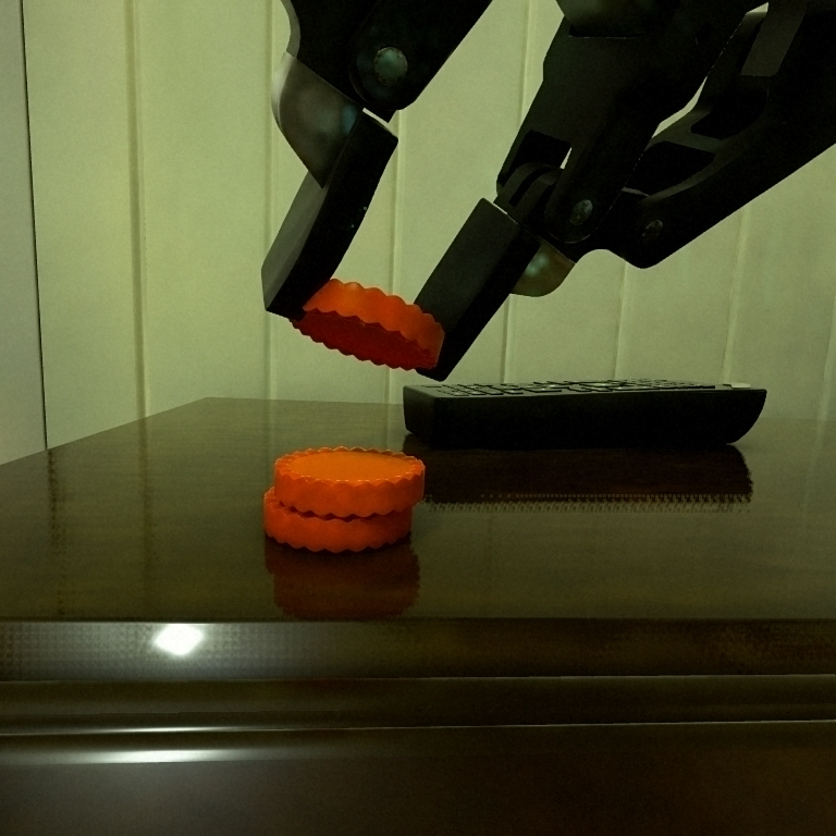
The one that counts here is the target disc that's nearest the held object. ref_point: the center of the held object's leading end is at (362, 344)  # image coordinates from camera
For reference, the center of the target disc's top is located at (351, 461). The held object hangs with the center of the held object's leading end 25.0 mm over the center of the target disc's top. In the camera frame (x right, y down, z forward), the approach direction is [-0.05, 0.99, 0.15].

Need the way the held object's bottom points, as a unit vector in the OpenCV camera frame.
[-0.27, 0.95, -0.14]
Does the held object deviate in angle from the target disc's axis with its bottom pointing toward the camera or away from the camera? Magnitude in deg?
toward, 15 deg
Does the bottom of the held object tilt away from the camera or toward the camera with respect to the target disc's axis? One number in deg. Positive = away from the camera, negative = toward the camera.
-15
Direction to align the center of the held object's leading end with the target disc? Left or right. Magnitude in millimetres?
left, 2 mm
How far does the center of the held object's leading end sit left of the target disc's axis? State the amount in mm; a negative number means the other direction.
-2
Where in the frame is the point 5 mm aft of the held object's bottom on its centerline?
(369, 322)
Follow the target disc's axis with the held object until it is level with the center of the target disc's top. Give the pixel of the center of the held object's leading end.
(359, 461)
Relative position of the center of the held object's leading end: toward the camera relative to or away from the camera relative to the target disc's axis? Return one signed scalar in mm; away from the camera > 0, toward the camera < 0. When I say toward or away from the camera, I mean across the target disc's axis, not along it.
0
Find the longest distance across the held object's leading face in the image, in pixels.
156 px
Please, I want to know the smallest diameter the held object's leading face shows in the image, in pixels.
37 px
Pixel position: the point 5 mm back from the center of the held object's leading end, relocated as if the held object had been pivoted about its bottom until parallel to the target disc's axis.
(363, 320)
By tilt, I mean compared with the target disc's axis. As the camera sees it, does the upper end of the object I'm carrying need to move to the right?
No
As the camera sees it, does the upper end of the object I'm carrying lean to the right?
Yes
